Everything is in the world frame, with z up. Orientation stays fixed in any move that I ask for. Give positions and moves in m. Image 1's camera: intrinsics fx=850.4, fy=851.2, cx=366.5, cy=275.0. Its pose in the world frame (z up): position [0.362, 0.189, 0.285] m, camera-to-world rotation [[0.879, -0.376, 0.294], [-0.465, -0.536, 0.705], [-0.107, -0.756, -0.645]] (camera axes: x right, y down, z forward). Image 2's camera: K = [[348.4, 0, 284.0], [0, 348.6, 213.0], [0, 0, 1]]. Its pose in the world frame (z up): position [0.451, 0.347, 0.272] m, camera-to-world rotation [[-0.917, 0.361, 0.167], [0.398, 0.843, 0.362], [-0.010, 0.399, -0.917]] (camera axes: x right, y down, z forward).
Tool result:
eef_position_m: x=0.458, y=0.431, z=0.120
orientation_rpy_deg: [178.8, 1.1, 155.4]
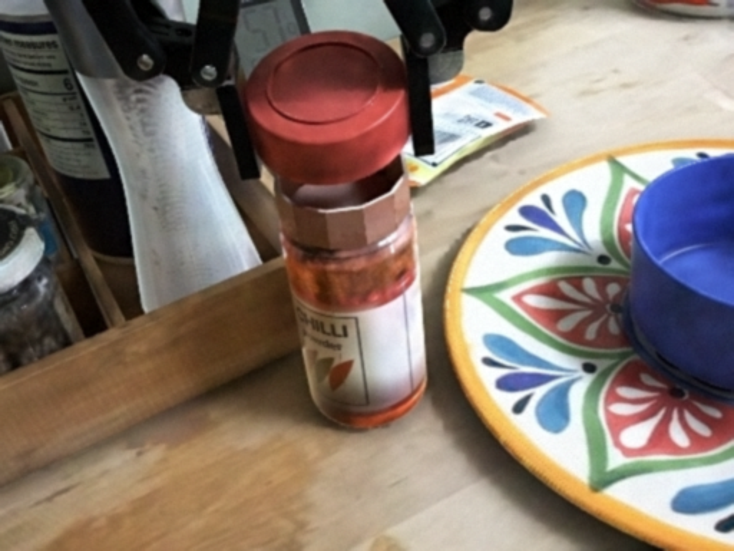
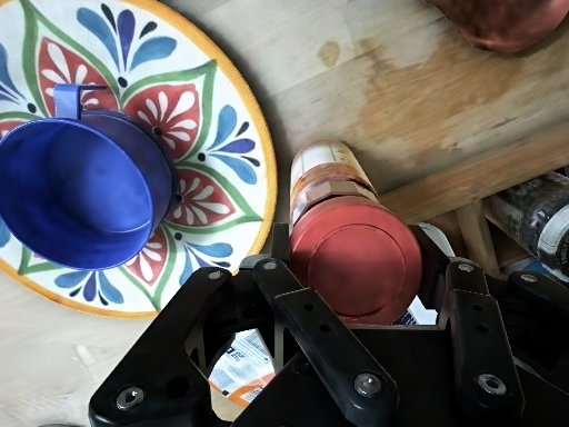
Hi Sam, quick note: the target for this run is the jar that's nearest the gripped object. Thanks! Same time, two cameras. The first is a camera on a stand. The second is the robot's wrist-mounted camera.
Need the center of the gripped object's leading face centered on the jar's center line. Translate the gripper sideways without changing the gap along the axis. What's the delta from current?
x=0.000, y=-0.001, z=0.000
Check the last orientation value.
[178.8, 1.1, 155.4]
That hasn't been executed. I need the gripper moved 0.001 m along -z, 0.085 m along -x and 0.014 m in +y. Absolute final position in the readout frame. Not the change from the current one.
x=0.373, y=0.445, z=0.119
